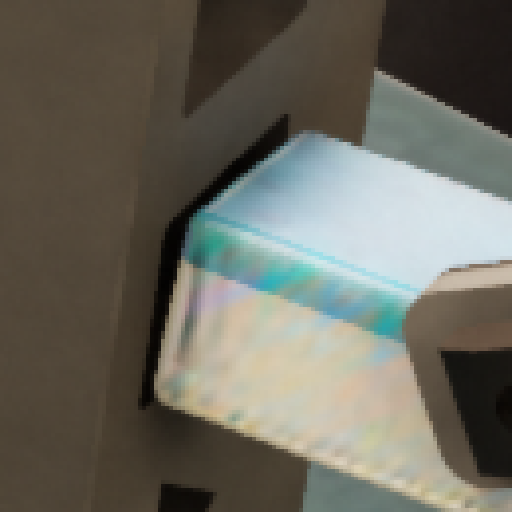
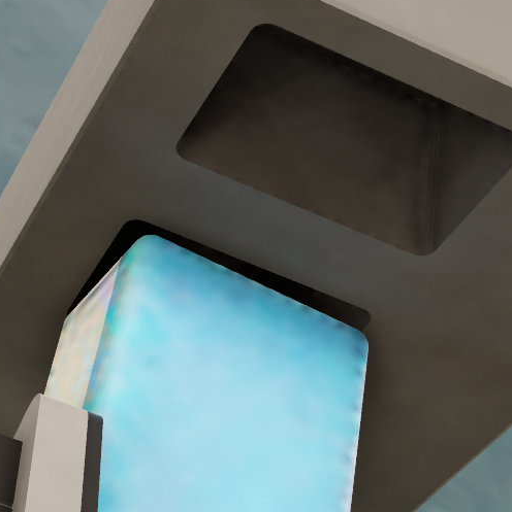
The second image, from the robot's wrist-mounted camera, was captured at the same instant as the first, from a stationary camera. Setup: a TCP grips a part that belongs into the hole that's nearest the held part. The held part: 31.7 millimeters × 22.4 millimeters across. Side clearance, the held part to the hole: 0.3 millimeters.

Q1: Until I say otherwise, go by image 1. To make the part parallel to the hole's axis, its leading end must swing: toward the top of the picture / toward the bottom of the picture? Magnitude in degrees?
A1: Down, 1°
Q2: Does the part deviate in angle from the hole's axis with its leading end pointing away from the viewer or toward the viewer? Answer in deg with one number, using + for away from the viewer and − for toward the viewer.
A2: -1
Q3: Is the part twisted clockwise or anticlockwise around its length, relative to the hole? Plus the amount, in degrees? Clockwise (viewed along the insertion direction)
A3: Clockwise, 5°
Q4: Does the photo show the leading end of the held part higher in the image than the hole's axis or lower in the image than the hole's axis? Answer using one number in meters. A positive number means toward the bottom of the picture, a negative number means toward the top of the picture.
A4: -0.0003
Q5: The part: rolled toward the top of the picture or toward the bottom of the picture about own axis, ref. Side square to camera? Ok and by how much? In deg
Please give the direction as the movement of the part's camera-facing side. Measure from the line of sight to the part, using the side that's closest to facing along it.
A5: Down, 26°
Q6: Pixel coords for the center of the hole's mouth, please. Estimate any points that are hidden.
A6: [215, 259]
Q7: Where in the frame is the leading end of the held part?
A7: [224, 259]
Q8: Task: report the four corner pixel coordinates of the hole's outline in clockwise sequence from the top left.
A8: [165, 225], [291, 107], [262, 292], [136, 416]
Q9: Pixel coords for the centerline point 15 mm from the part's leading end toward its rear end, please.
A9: [352, 307]
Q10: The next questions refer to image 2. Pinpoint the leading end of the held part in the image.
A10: [217, 321]
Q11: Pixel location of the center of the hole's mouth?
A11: [216, 316]
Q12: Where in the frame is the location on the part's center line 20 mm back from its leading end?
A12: [189, 464]
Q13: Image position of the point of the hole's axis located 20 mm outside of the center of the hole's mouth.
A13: [190, 455]
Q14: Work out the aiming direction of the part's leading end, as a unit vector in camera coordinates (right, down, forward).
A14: [0.11, -0.73, 0.68]
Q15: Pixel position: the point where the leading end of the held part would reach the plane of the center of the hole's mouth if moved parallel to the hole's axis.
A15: [218, 316]
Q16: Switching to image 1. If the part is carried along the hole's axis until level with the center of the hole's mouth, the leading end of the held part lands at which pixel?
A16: [216, 257]
